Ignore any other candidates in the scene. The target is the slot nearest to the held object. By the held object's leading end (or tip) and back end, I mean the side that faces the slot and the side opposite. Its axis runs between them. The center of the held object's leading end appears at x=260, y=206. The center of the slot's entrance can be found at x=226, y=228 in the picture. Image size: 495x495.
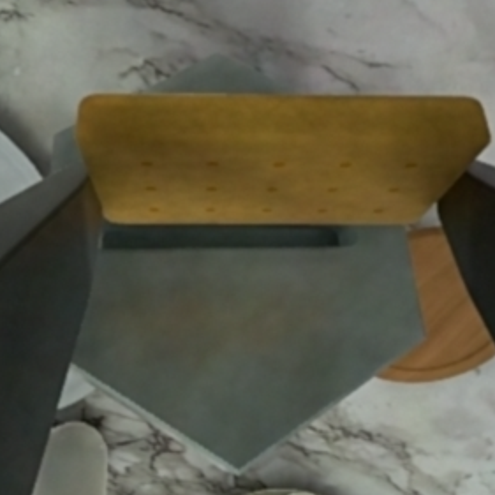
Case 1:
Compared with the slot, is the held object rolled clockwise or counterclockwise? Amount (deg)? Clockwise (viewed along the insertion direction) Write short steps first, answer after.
Across its leading end, its midline runs from x=108, y=205 to x=412, y=207
Matched to the slot, that would run from x=108, y=208 to x=411, y=204
So it's rolled about 1° clockwise
Answer: 1° clockwise
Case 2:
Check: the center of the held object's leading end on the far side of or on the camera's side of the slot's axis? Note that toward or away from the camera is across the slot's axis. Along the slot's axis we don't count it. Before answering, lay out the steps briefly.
Leading end at x=260, y=206, slot at x=226, y=228
Gap along the axis ≈ 27.4 mm
Pushed straight in, it lands at x=245, y=246
Its miss has a component of 11.0 px towards the camera
Scale that way ≈ 4.37 px/mm
Offset = 11.0 / 4.37 = 2.5 mm
Answer: camera's side
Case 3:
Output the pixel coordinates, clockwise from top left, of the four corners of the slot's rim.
x=95, y=209, x=353, y=207, x=360, y=247, x=93, y=250
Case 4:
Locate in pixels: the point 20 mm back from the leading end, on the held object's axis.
x=275, y=163
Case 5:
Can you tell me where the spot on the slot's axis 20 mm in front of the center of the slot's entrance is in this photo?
x=234, y=198
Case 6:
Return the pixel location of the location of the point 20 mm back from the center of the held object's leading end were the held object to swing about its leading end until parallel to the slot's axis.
x=276, y=165
